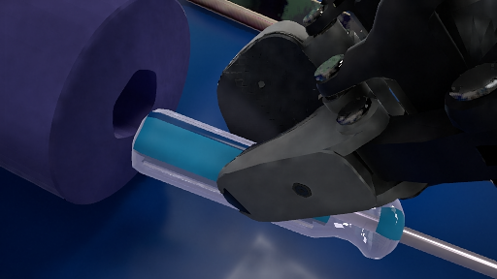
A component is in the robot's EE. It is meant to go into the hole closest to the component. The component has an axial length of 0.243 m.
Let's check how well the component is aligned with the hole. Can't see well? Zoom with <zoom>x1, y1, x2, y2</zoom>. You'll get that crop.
<zoom>20, 20, 250, 250</zoom>
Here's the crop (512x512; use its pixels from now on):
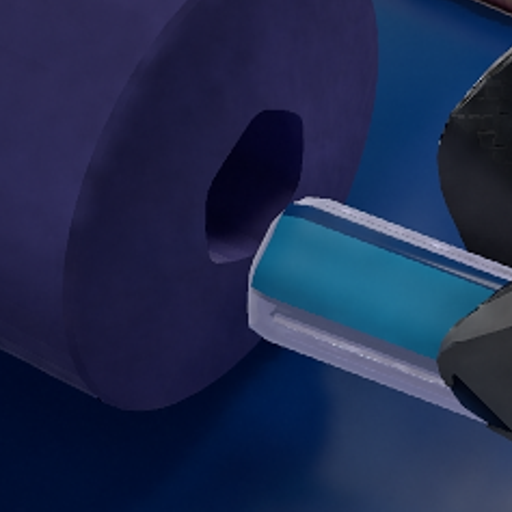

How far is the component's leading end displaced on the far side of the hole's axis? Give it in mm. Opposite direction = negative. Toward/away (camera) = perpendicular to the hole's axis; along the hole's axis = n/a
5

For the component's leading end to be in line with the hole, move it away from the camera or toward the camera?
toward

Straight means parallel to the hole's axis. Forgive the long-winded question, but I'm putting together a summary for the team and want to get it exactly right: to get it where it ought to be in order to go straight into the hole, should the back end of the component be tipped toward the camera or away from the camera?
Toward

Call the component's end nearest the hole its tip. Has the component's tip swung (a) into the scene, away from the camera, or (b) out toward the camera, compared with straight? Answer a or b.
b

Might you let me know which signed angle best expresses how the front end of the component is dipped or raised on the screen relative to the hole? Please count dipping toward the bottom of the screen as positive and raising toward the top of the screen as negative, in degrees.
+4°

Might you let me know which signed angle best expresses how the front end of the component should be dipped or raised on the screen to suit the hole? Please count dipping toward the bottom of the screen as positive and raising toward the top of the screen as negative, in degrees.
-4°

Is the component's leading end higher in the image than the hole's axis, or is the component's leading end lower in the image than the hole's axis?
lower

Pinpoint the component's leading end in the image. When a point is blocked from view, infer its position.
(268, 257)

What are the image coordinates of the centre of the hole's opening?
(258, 187)

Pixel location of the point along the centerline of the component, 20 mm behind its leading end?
(393, 304)

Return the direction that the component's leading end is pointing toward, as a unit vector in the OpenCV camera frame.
[-0.94, -0.35, 0.01]

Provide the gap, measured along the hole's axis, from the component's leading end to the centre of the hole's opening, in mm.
4 mm

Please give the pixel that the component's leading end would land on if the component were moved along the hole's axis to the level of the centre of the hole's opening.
(247, 247)

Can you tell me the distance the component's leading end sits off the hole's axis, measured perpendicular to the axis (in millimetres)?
10 mm
